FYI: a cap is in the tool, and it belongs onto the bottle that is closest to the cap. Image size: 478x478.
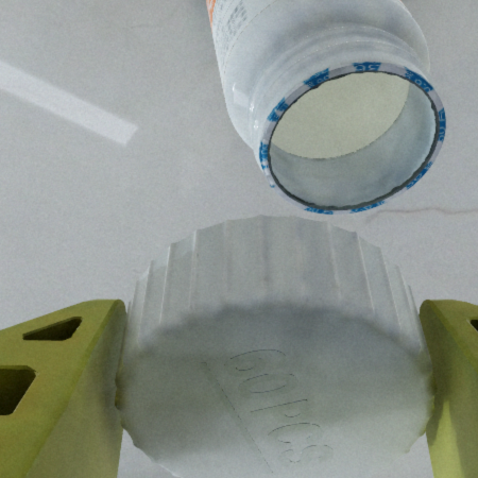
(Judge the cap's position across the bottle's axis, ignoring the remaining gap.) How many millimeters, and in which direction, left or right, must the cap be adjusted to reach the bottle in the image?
21.8 mm, right
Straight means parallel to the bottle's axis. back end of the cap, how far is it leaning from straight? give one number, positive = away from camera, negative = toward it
-7°
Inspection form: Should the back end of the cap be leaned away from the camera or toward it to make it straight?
The back end should be leaned 7° away from the camera.
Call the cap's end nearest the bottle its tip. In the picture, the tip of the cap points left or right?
right
